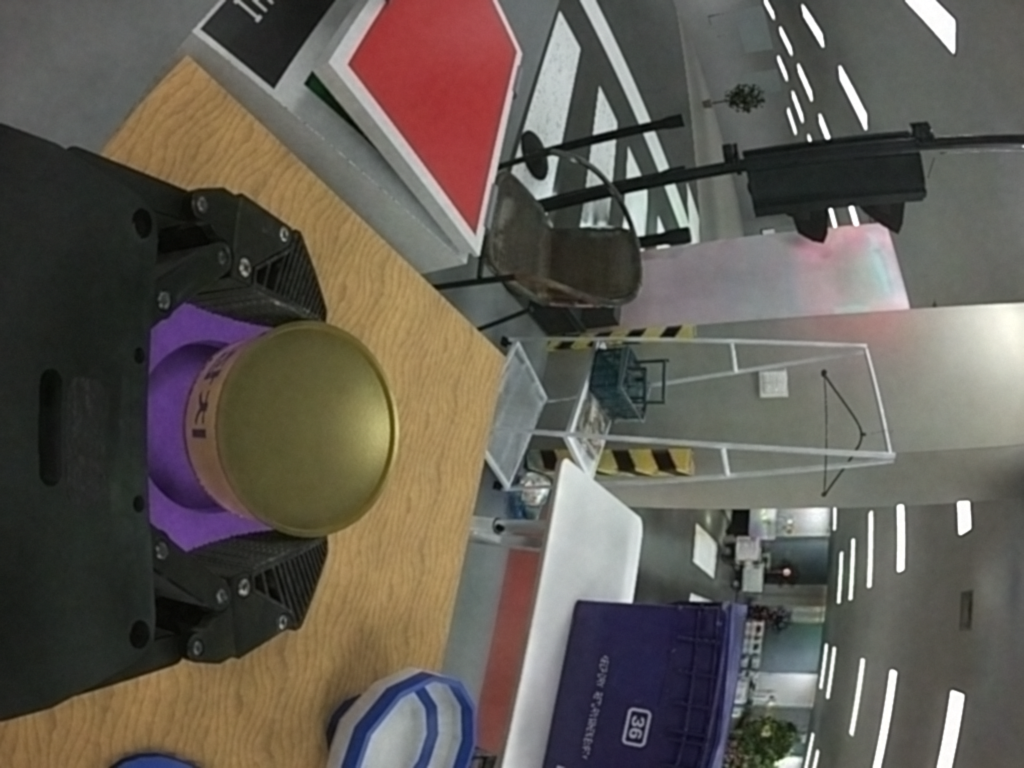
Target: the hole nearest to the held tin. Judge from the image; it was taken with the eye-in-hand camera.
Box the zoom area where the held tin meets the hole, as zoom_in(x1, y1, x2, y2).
zoom_in(40, 280, 340, 580)
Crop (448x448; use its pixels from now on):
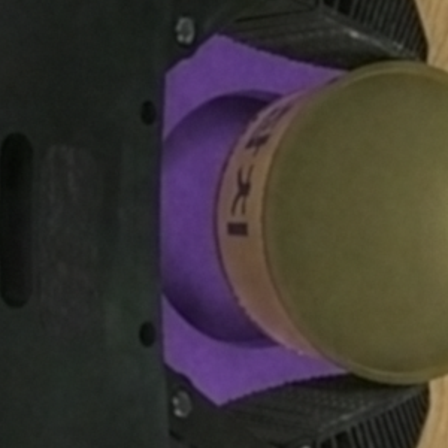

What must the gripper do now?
Tilt the held tin's back end 5° to the far side, pivoting on its leading end. Move the held tin 0.0086 m to the near side. Then push it straight in.
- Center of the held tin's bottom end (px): [339, 222]
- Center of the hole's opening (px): [259, 219]
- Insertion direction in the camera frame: [-0.86, 0.05, 0.51]
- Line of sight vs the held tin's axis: 26°
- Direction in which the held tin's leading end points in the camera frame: [-0.81, 0.07, 0.59]
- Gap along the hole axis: 0.0341 m
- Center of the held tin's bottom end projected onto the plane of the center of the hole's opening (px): [284, 220]
